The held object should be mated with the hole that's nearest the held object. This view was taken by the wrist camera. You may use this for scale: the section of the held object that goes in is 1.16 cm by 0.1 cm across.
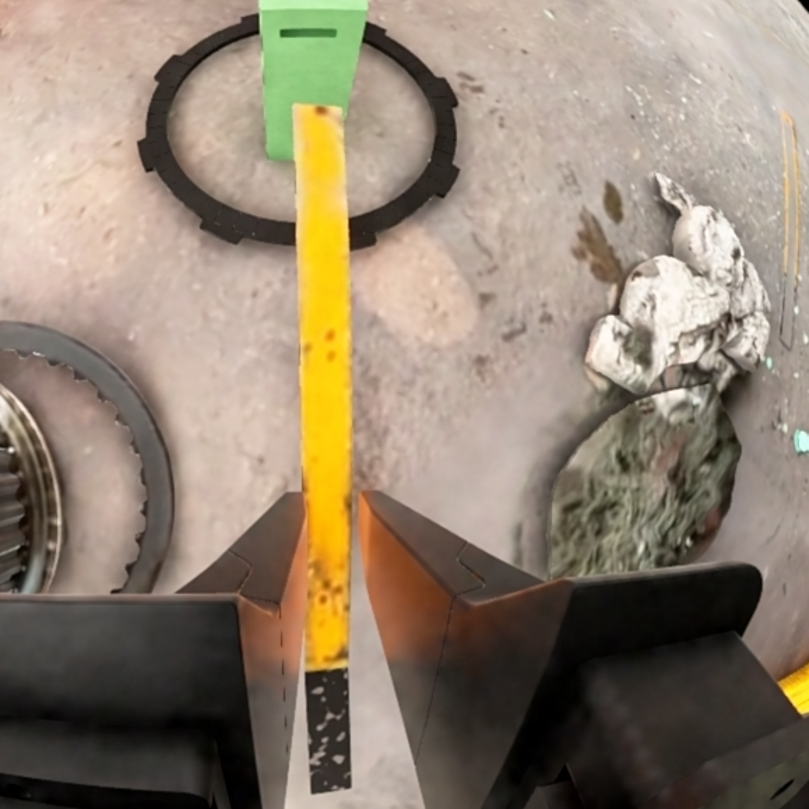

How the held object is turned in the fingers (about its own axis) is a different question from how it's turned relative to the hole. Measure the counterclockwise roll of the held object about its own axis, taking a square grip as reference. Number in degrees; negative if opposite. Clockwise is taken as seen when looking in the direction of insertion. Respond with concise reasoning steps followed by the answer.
Across its leading end, its midline runs from (293, 104) to (341, 108)
Square in the fingers, that would run from (292, 105) to (342, 106)
So it's rolled about 9° clockwise
Answer: -9

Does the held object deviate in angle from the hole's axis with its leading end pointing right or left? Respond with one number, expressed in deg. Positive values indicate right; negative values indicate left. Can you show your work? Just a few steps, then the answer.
Leading end at (317, 105)
50 mm back along its center line: (326, 302)
If it were straight, that would be at (334, 297)
The difference has a component of 9.1 px left
At about 4.76 px/mm, that's 9.1 / 4.76 = 1.9 mm
Its tail end leans asin(1.9 / 50) = 2° that way, so its leading end points right
Answer: 2

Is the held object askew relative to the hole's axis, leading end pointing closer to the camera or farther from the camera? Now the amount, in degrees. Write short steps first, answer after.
Leading end at (317, 105)
50 mm back along its center line: (326, 302)
If it were straight, that would be at (334, 297)
The difference has a component of 5.4 px farther from the camera
At about 1.27 px/mm, that's 5.4 / 1.27 = 4.3 mm
Its tail end leans asin(4.3 / 50) = 5° that way, so its leading end points closer to the camera
Answer: 5° closer

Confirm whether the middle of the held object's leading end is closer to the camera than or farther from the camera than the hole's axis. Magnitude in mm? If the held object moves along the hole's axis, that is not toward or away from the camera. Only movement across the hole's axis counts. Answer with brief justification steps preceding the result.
Leading end at (317, 105), hole at (308, 32)
Gap along the axis ≈ 24.2 mm
Pushed straight in, it lands at (309, 38)
Its miss has a component of 6.0 px farther from the camera
Scale that way ≈ 2.49 px/mm
Offset = 6.0 / 2.49 = 2.4 mm
Answer: 2.4 mm farther

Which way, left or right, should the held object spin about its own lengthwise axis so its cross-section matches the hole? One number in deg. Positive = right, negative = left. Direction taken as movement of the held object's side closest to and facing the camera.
-8

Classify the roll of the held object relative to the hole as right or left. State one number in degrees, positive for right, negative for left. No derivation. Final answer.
8

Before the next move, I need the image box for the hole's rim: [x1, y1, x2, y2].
[279, 28, 337, 37]

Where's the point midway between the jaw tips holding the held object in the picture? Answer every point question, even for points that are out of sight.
(326, 514)

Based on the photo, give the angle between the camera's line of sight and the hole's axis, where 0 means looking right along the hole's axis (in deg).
45
